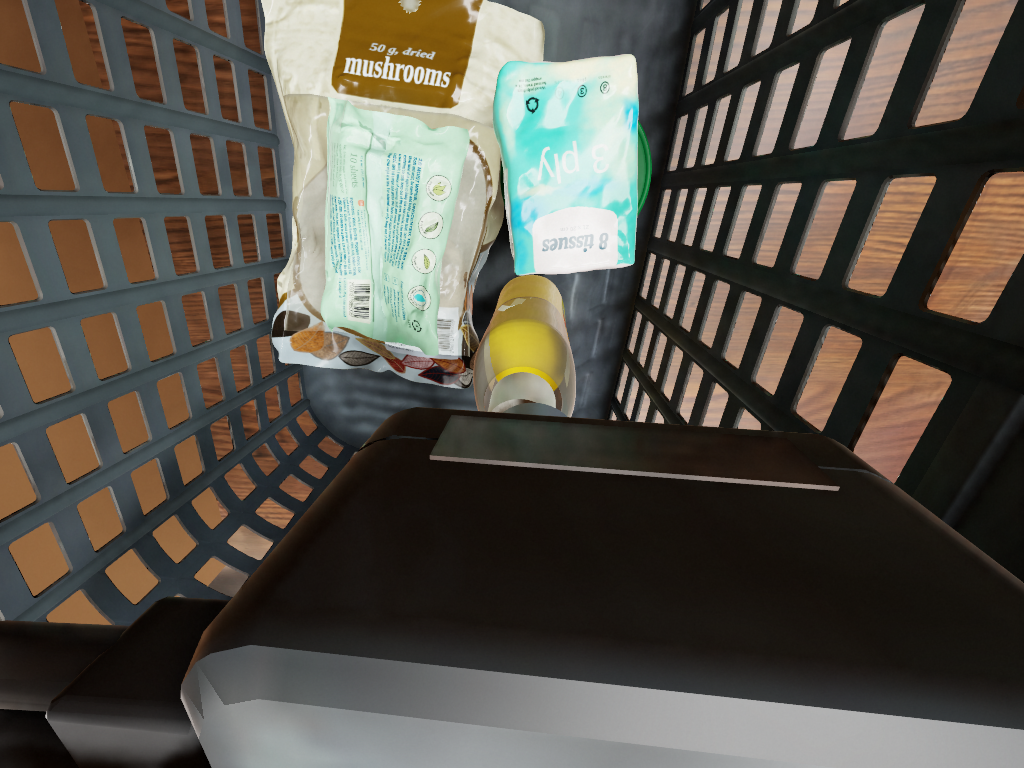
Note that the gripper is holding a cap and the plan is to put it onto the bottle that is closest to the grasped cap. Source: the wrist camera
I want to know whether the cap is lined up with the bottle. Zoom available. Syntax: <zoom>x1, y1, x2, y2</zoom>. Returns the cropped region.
<zoom>450, 360, 620, 530</zoom>
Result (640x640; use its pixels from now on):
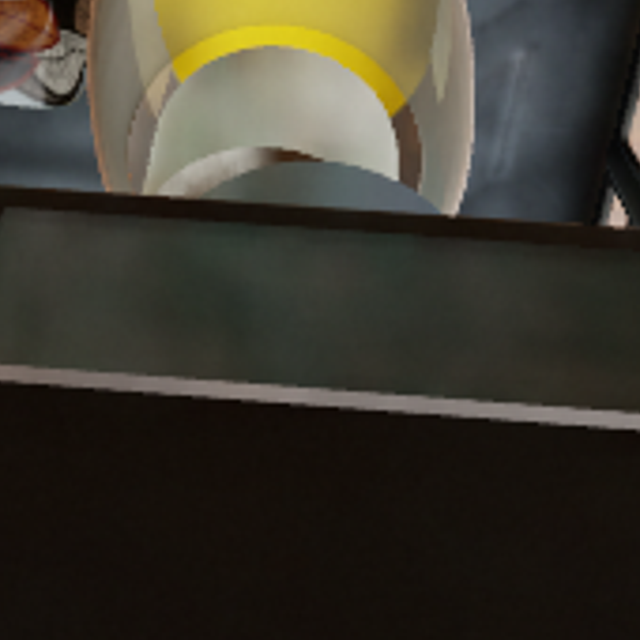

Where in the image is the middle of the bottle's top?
x=263, y=273

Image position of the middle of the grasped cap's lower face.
x=312, y=312

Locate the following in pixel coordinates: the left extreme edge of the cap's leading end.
x=144, y=300

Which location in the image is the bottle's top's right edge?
x=400, y=283

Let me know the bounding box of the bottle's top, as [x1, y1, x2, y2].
[128, 149, 399, 387]

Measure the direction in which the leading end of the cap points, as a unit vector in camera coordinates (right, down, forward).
[0.06, -0.40, 0.91]

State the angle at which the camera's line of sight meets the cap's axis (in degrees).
32

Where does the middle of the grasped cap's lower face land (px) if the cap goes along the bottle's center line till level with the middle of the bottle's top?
x=312, y=294

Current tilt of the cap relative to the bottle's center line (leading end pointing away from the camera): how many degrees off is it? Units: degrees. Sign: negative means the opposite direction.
0

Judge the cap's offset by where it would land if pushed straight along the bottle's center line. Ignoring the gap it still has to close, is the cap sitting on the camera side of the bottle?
No
